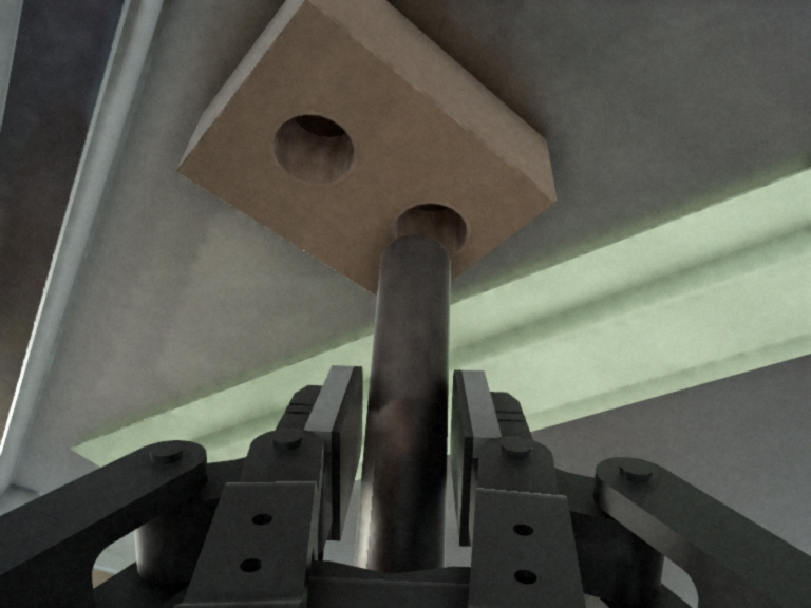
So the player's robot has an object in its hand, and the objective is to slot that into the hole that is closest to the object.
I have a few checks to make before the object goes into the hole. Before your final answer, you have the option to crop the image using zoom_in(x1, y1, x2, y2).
zoom_in(200, 130, 590, 520)
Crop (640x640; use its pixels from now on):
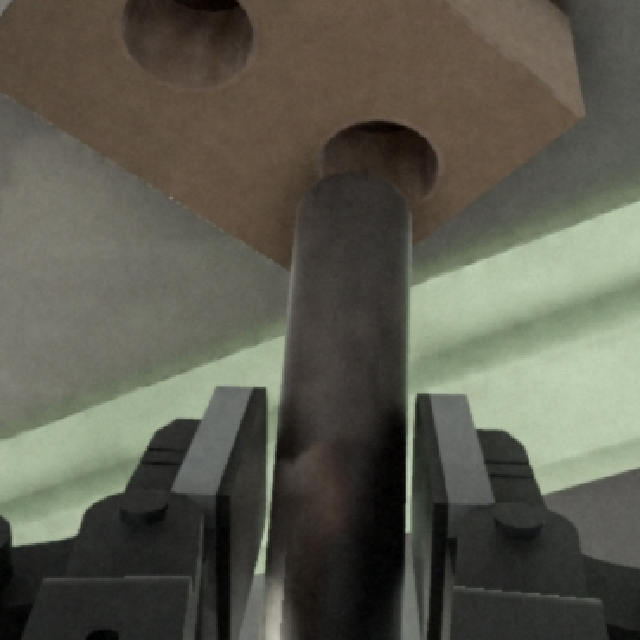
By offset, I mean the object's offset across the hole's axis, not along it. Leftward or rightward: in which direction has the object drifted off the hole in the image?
Leftward
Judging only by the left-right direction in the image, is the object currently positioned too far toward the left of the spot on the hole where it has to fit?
Yes
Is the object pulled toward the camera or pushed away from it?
pushed
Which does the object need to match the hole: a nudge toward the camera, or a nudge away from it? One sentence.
It needs a nudge toward the camera.
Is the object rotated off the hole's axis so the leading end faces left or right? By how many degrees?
0°
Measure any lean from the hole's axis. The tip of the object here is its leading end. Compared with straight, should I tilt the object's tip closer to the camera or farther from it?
Farther from the camera.
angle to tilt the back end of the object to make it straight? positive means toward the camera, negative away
+16°
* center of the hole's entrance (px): (378, 168)
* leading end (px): (354, 198)
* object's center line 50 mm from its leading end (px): (337, 510)
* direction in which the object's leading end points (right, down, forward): [0.05, -0.89, 0.46]
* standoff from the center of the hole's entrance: 4.6 mm
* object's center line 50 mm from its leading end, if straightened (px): (340, 462)
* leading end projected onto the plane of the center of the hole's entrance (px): (355, 178)
